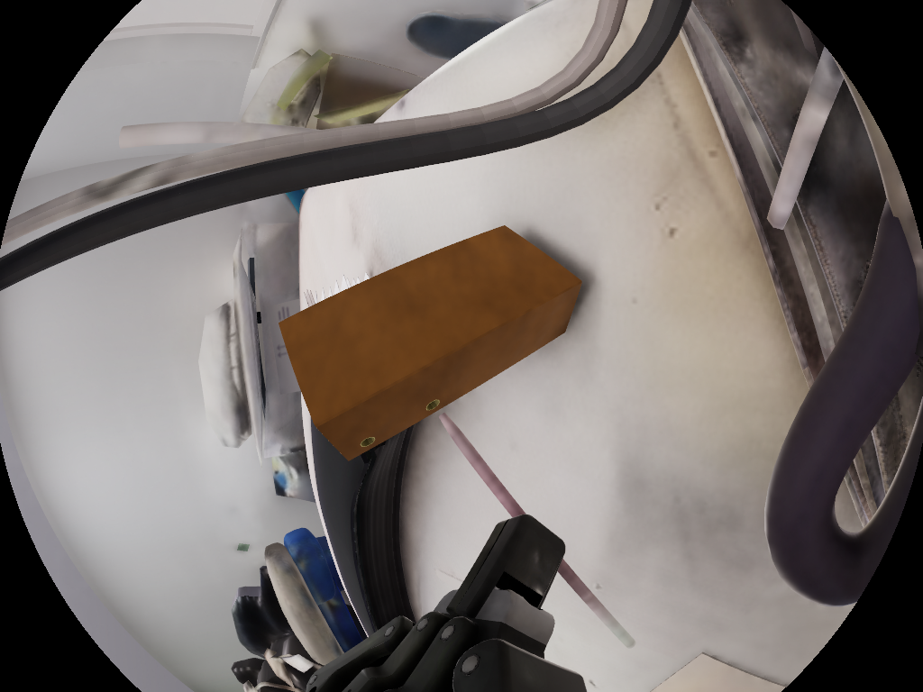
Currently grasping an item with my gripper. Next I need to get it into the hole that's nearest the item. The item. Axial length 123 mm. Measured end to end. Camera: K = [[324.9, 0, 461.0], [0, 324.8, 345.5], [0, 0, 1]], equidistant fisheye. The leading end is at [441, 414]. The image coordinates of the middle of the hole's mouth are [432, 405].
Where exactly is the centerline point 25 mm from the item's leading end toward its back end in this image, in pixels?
[486, 474]
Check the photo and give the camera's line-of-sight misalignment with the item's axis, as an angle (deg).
83 deg
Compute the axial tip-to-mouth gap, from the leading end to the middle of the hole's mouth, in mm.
5.0 mm
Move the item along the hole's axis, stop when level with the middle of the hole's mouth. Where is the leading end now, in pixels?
[433, 403]
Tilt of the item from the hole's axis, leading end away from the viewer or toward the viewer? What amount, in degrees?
Toward, 16 deg
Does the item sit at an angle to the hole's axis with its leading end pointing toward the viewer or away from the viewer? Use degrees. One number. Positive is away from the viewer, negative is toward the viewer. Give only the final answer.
-16
